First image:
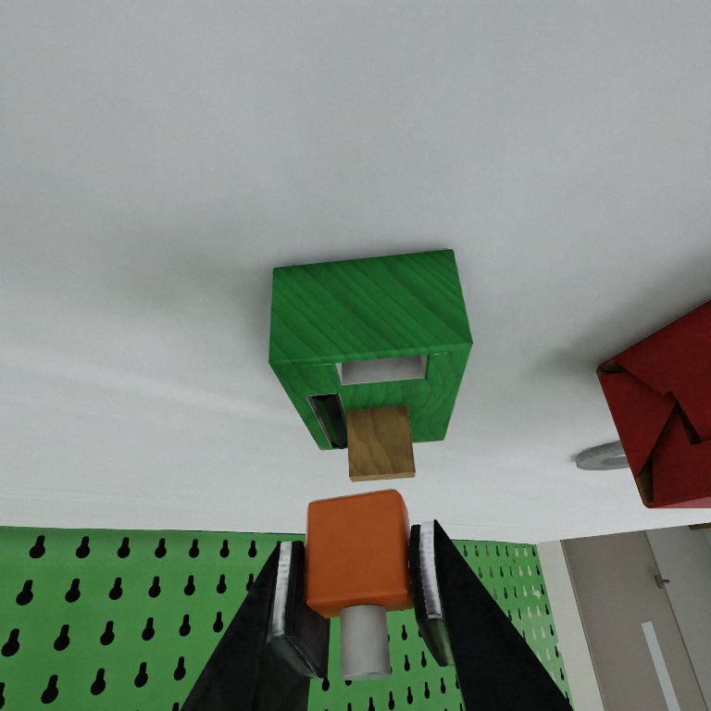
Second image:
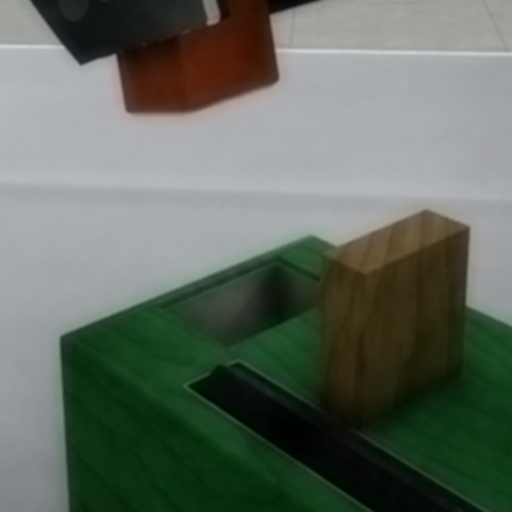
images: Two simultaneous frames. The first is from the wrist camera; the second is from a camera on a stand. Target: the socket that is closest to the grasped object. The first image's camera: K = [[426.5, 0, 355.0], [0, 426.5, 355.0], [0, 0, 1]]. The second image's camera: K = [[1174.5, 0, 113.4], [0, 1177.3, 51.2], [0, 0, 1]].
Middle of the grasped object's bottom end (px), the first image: [357, 502]
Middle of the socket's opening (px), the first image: [382, 372]
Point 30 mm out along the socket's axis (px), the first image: [391, 474]
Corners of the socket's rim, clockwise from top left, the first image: [334, 364], [428, 355], [425, 380], [341, 387]
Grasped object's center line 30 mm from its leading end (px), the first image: [364, 641]
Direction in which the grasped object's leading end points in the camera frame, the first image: [-0.04, -0.74, 0.67]
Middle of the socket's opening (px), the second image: [253, 298]
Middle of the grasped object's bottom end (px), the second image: [205, 102]
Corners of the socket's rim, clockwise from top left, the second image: [159, 305], [276, 257], [346, 291], [227, 346]
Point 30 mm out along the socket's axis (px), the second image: [253, 128]
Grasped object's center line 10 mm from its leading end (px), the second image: [194, 37]
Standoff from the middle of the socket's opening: 36.5 mm
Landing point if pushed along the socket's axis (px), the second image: [208, 315]
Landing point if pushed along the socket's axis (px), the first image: [350, 374]

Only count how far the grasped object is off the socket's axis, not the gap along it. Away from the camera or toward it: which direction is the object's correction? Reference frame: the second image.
Away from the camera.

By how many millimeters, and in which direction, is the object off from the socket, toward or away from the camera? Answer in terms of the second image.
5.7 mm toward the camera

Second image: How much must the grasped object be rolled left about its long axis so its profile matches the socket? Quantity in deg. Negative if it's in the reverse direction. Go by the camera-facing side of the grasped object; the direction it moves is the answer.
8

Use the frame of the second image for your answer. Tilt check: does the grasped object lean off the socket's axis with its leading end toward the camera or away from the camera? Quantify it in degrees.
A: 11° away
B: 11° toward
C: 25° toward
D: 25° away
B

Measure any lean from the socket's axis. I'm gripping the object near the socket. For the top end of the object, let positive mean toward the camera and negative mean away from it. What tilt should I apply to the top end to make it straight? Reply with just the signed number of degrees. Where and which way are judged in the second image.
11

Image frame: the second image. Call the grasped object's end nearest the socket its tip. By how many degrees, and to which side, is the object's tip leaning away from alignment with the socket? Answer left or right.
9 degrees, right

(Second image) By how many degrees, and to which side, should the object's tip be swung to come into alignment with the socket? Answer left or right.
9 degrees, left
